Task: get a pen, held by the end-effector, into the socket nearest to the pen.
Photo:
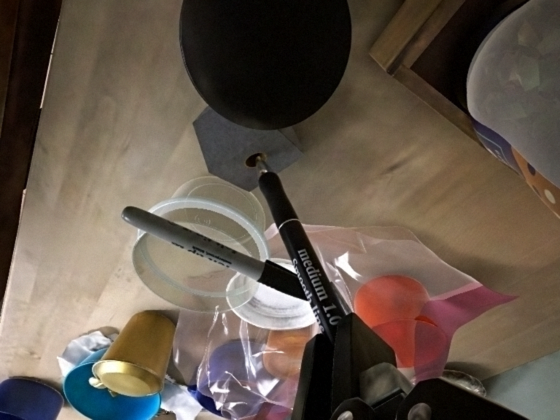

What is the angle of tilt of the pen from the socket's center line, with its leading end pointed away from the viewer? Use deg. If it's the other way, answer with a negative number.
15

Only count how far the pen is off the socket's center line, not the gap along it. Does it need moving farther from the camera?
Yes.

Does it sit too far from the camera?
No.
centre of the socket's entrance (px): [255, 160]
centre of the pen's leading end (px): [258, 158]
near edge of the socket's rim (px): [253, 154]
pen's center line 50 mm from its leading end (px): [288, 223]
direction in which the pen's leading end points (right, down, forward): [-0.32, -0.71, 0.62]
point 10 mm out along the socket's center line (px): [261, 174]

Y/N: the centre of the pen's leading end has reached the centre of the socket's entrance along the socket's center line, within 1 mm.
yes
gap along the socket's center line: 0.4 mm
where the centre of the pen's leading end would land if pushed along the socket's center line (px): [257, 157]
